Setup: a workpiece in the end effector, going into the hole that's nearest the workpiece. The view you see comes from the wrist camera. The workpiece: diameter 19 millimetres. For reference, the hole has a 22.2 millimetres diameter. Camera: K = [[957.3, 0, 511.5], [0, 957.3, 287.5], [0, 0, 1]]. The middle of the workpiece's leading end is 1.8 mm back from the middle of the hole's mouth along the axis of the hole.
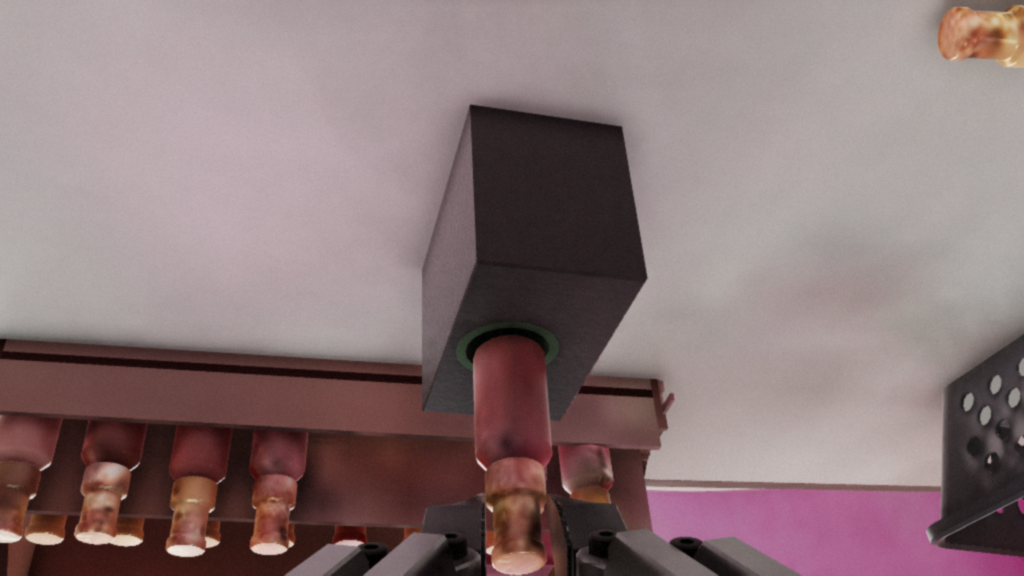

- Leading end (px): [508, 352]
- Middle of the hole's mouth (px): [507, 350]
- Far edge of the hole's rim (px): [508, 372]
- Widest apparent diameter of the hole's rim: 83 px
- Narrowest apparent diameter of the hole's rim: 44 px
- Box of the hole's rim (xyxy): [465, 327, 548, 372]
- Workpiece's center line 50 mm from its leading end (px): [518, 531]
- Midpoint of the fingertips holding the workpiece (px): [516, 502]
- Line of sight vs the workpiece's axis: 55°
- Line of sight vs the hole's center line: 58°
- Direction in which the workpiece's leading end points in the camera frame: [-0.05, -0.78, 0.62]

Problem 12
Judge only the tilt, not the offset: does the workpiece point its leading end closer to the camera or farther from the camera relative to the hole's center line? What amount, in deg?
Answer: Farther, 3°

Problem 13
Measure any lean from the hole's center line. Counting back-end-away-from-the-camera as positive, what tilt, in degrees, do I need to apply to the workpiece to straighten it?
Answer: 3 degrees
